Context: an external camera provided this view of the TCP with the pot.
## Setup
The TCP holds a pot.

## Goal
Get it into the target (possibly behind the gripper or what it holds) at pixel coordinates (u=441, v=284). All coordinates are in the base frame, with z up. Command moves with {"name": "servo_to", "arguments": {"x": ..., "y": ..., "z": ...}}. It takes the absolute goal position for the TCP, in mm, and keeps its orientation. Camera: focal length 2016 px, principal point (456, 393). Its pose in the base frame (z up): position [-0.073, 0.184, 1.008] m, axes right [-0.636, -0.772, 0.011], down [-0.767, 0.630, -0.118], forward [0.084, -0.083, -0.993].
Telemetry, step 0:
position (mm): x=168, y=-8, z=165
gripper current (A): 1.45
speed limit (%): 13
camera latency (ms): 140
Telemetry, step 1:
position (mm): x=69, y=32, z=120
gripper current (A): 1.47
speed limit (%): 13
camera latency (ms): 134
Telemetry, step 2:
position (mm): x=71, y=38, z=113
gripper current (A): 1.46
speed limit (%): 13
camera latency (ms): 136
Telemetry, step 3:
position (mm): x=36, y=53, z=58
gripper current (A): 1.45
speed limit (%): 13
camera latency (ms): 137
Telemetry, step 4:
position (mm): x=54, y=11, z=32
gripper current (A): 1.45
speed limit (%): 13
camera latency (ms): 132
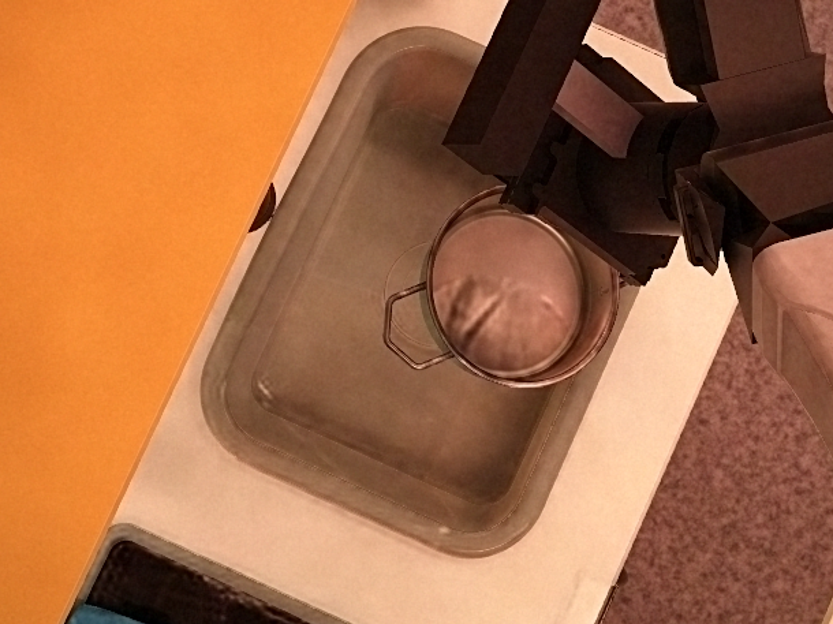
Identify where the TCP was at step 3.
x=36, y=53, z=58

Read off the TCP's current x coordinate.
54 mm

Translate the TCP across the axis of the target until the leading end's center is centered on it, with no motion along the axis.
{"name": "servo_to", "arguments": {"x": 80, "y": 29, "z": 32}}
